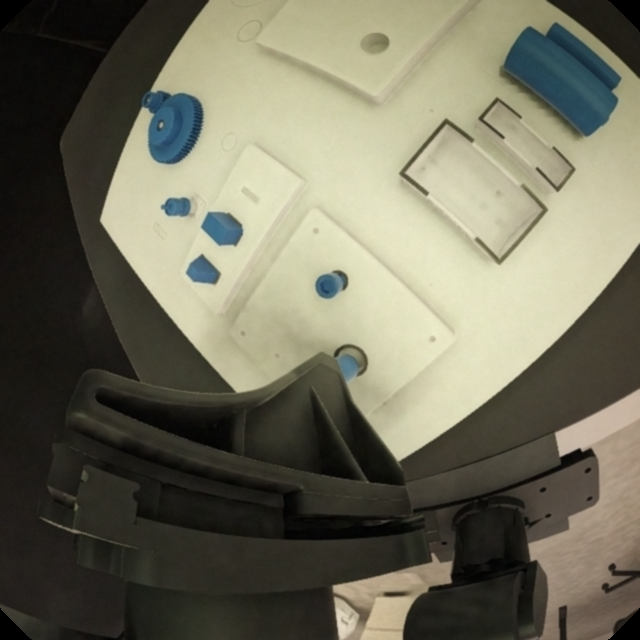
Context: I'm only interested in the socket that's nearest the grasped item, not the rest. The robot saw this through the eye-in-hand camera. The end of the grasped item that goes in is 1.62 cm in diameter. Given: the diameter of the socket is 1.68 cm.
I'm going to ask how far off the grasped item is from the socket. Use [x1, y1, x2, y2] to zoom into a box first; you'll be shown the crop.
[290, 310, 390, 410]
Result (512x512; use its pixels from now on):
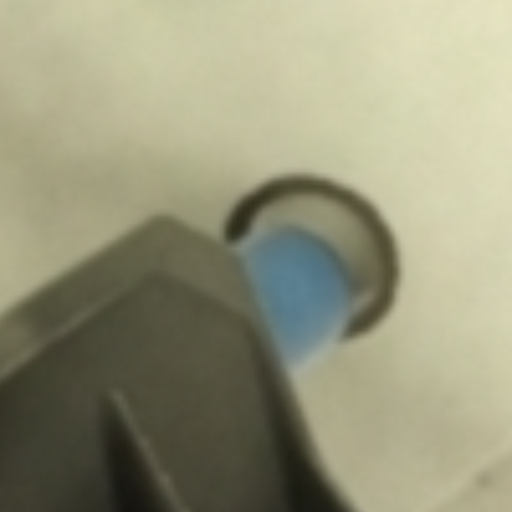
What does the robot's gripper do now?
Tilt the grasped item's back end 6 deg right and 8 deg toward the bottom of the picture, pivoting on its leading end. Move the grasped item 1 mm right and 2 mm toward the top of the picture. Then guide it straight in.
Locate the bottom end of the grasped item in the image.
(290, 291)
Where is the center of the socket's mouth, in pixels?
(311, 261)
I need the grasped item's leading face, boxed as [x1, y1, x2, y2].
[228, 224, 354, 356]
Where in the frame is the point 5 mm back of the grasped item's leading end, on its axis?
(273, 302)
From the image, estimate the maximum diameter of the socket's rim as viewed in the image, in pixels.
143
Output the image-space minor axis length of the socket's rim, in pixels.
124
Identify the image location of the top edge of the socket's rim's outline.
(314, 194)
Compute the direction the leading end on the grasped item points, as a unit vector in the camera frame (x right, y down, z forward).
[0.47, -0.13, 0.87]
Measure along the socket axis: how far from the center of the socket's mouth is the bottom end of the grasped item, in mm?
5 mm
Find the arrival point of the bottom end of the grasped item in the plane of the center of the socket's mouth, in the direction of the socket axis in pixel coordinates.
(304, 273)
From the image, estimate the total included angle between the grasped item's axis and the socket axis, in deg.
10
